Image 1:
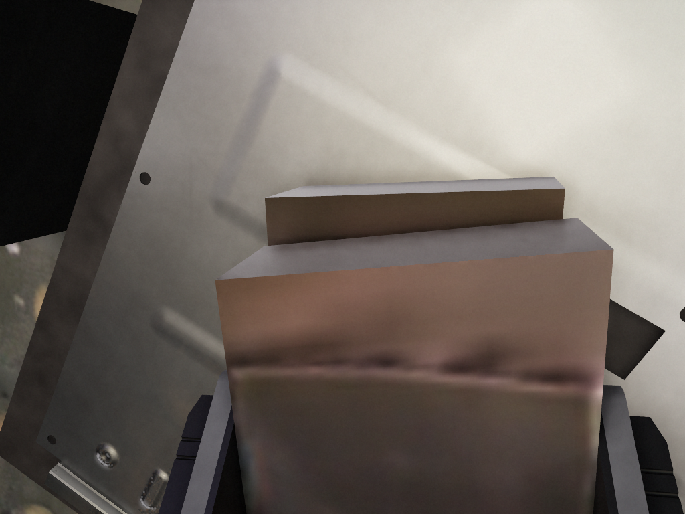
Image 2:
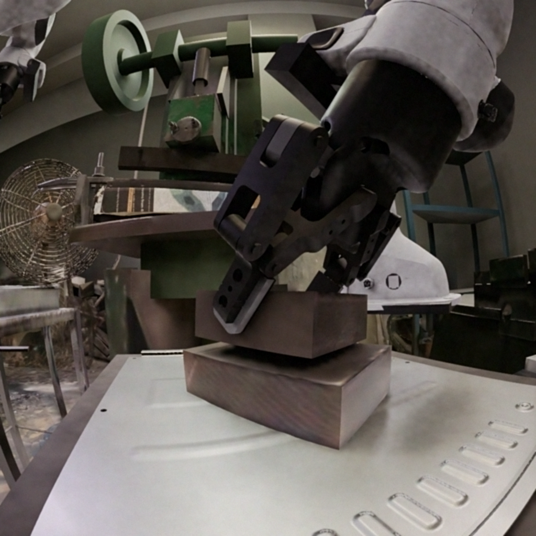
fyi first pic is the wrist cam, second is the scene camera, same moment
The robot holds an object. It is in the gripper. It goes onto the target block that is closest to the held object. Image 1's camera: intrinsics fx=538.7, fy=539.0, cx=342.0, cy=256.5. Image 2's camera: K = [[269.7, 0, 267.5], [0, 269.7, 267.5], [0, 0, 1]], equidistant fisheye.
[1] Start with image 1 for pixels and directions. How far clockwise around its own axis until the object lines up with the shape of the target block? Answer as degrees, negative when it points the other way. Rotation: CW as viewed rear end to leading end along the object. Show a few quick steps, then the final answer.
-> Across its leading end, its midline runs from (277, 384) to (567, 399)
Matched to the target block, that would run from (277, 382) to (567, 402)
So it's rolled about 1° counterclockwise
So: 1
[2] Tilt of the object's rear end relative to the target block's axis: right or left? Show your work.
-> Leading end at (414, 391)
20 mm back along its center line: (407, 435)
If it were straight, that would be at (400, 432)
The difference has a component of 7.6 px right
At about 4.53 px/mm, that's 7.6 / 4.53 = 1.7 mm
Its rear end leans asin(1.7 / 20) = 5° that way, so its leading end points left
So: right
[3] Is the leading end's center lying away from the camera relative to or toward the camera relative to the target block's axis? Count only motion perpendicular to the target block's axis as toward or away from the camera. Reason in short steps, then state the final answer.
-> Image 1: leading end at (414, 391), target block at (403, 399)
Image 2: leading end at (279, 339), target block at (283, 351)
Let g be the gap along the axis, d the offset away from image 1's camera, and s the offset to the right in image 1
s ≈ 2.0 mm
In image 1 it looks -2.9 mm out along the axis: 0.5 g + 0.87 d - 0.01 s = -2.9
In image 2 it looks 7.9 mm out along the axis: 0.97 g - 0.2 d + 0.14 s = 7.9
Solving: g = 6.4 mm, d = -7.0 mm
So: toward
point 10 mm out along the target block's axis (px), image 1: (396, 417)
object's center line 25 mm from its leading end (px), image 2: (280, 300)
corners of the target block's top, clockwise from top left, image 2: (180, 349), (256, 333), (393, 344), (341, 387)
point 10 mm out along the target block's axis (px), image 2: (282, 335)
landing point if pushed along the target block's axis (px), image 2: (279, 348)
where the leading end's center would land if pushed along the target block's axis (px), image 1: (417, 380)
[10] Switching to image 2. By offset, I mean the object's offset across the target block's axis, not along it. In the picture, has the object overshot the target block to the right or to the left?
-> It has overshot to the left.
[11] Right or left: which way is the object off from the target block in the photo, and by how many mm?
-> Left, 2.2 mm
